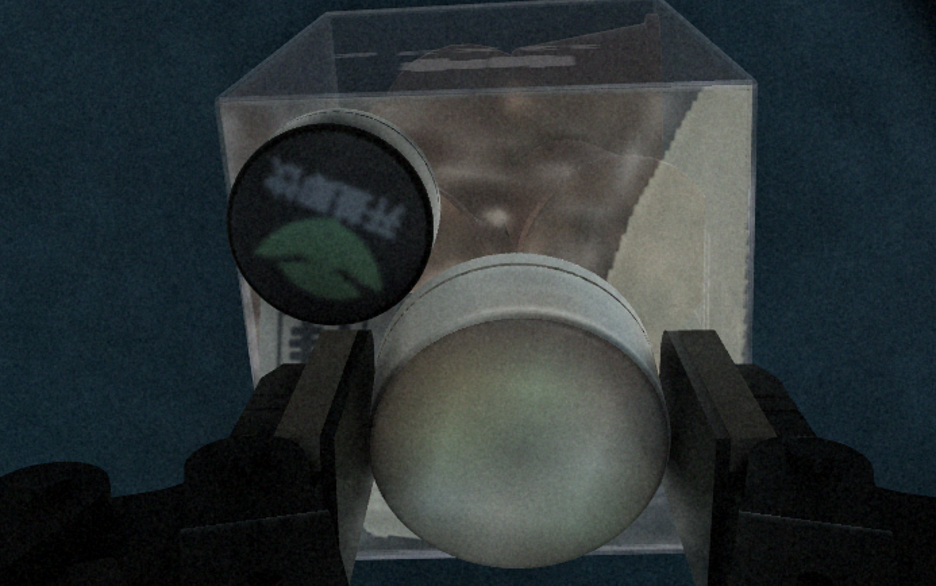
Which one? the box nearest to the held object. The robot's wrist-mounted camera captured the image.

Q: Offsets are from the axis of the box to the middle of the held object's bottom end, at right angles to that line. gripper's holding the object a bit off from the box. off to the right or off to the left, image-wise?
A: to the right
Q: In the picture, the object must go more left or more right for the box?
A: More left
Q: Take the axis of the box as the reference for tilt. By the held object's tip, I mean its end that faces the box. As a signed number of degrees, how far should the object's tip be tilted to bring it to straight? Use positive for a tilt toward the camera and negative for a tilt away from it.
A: -5°
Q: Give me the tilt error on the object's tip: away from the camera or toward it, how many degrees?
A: Toward the camera, 5°
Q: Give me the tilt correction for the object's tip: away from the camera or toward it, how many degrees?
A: Away from the camera, 5°
